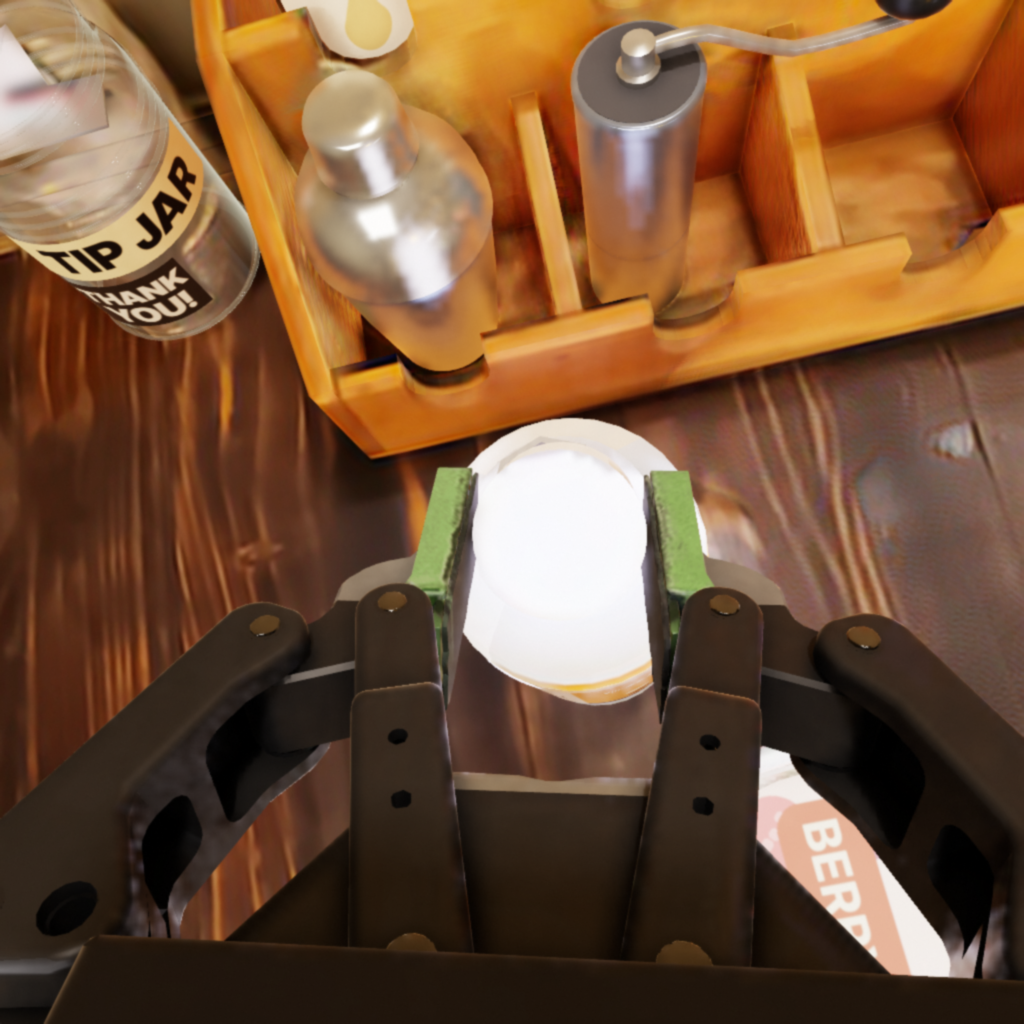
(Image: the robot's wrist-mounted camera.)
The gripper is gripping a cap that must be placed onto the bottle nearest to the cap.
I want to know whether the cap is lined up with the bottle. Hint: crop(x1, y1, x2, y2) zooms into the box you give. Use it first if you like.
crop(440, 340, 780, 680)
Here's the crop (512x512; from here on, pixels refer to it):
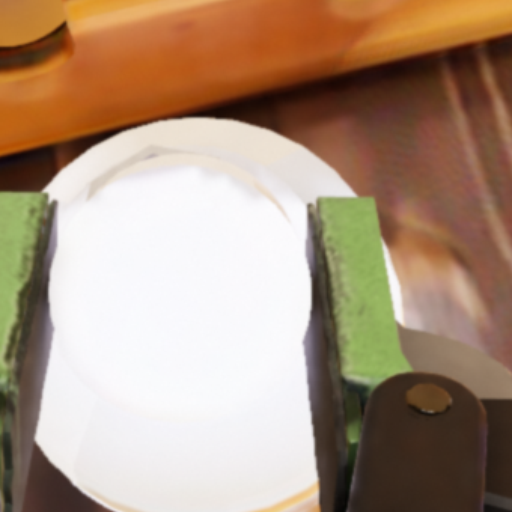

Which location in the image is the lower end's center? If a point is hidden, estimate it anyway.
(183, 270)

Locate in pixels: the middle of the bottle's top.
(164, 230)

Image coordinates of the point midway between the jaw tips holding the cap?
(181, 263)

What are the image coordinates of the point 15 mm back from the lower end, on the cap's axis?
(179, 290)

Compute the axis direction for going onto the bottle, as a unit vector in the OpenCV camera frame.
[0.15, 0.26, 0.95]

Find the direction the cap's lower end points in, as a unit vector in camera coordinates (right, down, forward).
[0.09, -0.16, 0.98]

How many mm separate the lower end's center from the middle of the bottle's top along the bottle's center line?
7.4 mm

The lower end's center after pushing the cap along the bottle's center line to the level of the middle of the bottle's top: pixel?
(187, 283)

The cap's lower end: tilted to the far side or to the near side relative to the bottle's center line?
Far side

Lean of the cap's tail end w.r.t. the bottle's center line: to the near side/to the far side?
Near side

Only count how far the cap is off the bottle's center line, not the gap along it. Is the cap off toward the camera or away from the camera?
toward the camera

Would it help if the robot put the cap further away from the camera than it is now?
Yes
